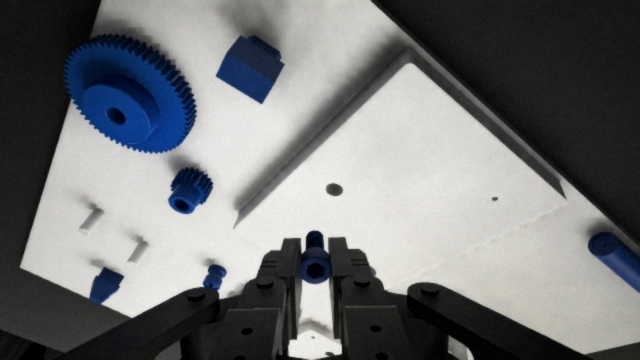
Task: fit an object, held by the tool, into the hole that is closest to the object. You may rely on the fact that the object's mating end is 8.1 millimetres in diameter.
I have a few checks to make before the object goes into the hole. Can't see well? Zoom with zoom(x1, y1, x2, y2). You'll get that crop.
zoom(250, 170, 420, 340)
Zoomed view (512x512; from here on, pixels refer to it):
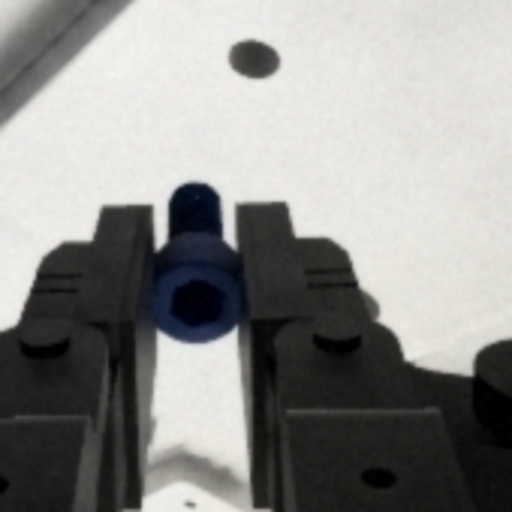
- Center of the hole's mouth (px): [253, 60]
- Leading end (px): [194, 204]
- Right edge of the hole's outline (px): [279, 65]
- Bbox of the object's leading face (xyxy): [168, 180, 221, 228]
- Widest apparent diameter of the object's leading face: 53 px
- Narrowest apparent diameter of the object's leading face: 47 px
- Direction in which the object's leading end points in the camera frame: [-0.02, -0.32, 0.95]
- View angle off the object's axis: 27°
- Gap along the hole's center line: 32.8 mm
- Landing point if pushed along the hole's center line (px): [228, 56]

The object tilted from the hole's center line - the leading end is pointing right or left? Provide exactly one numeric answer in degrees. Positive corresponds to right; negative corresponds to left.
-7

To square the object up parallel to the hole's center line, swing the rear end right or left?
Left

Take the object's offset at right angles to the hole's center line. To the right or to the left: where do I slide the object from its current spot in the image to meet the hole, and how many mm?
To the right, 4.3 mm

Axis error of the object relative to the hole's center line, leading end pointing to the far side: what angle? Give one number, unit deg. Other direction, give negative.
26

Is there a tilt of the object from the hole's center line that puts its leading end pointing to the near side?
No
